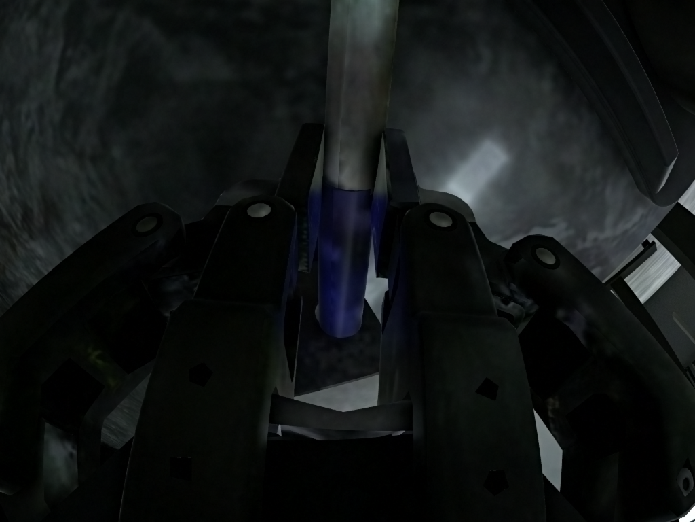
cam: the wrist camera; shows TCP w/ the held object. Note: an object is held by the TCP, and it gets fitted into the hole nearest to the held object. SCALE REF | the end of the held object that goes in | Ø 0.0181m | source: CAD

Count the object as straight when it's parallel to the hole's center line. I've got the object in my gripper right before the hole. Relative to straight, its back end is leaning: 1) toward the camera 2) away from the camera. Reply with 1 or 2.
1
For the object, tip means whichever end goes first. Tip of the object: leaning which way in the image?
Right
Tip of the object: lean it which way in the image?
Left
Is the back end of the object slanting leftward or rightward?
It slants leftward.
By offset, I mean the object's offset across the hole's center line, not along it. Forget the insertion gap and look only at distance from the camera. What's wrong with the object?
Too close to the camera.
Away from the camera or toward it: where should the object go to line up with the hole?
Away from it
